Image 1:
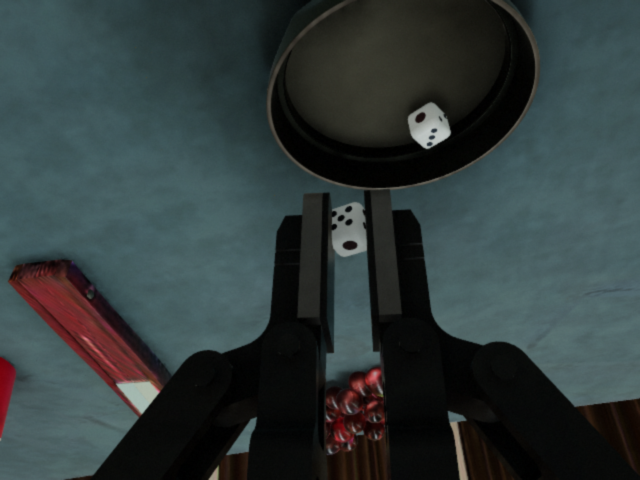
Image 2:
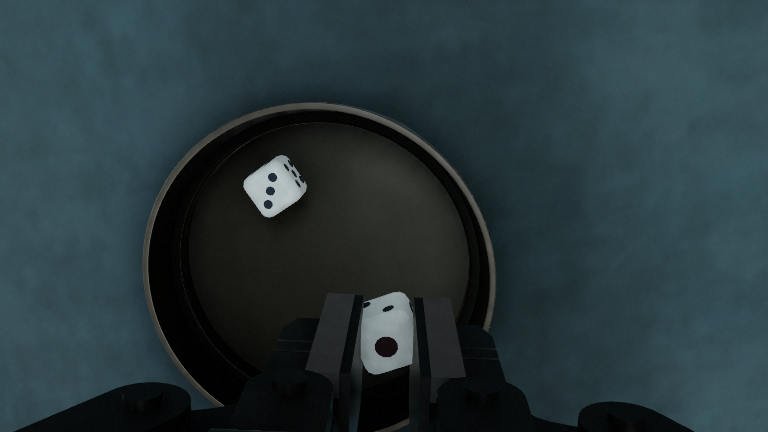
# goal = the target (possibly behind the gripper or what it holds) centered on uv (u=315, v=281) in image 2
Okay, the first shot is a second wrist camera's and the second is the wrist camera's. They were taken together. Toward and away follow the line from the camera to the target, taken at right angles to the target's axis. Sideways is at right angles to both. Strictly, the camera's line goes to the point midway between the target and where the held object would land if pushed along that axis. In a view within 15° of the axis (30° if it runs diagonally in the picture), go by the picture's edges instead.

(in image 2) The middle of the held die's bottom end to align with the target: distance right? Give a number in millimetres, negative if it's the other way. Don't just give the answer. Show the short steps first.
Leading end at [387, 318], target at [315, 281]
Gap along the axis ≈ 34.3 mm
Pushed straight in, it lands at [401, 264]
Its miss has a component of 72.8 px right
Scale that way ≈ 4.36 px/mm
Offset = 72.8 / 4.36 = 16.7 mm
Final answer: -16.7
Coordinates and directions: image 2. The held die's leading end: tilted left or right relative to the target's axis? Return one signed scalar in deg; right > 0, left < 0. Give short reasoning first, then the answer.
Leading end at [387, 318]
10 mm back along its center line: [386, 344]
If it were straight, that would be at [382, 339]
The difference has a component of 5.6 px right
At about 5.62 px/mm, that's 5.6 / 5.62 = 1.0 mm
Its back end leans asin(1.0 / 10) = 6° that way, so its leading end points left
Final answer: -6
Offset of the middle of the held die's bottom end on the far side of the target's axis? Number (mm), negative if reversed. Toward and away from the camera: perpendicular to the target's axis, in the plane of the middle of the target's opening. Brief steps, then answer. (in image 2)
Image 2: leading end at [387, 318], target at [315, 281]
Image 1: leading end at [349, 214], target at [401, 106]
Let g be the gap along the axis, d the offset away from image 2's camera, and s the offset to the right in image 2
s ≈ 16.7 mm
In image 2 it looks -0.1 mm out along the axis: 0.36 g + 0.93 d - 0.11 s = -0.1
In image 1 it looks 25.6 mm out along the axis: 0.71 g - 0.62 d - 0.35 s = 25.6
Solving: g = 34.3 mm, d = -11.4 mm
Final answer: -11.4
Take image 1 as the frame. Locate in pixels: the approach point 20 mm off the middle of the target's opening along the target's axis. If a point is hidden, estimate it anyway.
[411, 155]
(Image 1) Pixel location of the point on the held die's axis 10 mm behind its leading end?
[349, 242]
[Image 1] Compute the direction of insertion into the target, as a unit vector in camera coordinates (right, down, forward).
[-0.07, -0.84, 0.55]
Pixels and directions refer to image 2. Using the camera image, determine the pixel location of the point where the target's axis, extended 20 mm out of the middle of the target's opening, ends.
[299, 312]
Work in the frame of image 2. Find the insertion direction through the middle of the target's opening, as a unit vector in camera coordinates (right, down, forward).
[0.09, -0.25, 0.96]
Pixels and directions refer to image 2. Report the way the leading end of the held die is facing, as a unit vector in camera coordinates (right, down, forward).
[0.02, -0.34, 0.94]
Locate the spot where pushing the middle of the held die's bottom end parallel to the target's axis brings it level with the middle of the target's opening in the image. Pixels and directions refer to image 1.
[339, 126]
